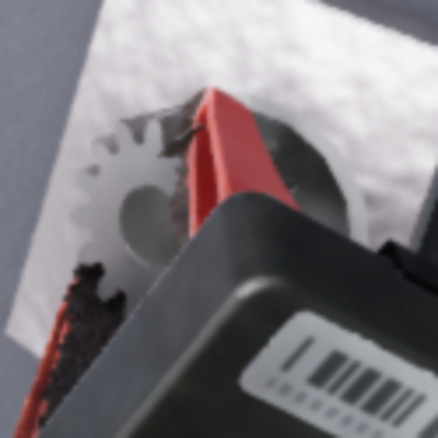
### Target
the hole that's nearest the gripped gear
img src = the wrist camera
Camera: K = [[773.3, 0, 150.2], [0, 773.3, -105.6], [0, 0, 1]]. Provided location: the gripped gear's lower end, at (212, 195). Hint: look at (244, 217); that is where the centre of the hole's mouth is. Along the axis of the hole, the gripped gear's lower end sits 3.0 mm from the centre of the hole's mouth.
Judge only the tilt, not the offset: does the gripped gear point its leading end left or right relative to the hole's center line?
right

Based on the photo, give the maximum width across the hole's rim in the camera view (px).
231 px

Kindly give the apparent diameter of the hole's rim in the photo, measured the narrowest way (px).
188 px

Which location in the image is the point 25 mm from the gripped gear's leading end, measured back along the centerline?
(151, 225)

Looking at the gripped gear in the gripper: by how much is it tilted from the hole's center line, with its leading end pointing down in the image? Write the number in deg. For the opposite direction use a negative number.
+2

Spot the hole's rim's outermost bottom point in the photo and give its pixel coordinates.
(245, 327)

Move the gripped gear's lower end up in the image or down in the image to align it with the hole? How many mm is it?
down, 4.5 mm

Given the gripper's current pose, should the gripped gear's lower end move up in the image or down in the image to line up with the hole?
down

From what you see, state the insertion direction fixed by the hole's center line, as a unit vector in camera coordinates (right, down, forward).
[0.47, 0.05, 0.88]

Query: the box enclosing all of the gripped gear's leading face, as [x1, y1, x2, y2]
[136, 100, 299, 296]

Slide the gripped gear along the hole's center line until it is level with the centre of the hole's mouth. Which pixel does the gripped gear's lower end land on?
(217, 192)

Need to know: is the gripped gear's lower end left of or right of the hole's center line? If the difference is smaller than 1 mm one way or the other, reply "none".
left
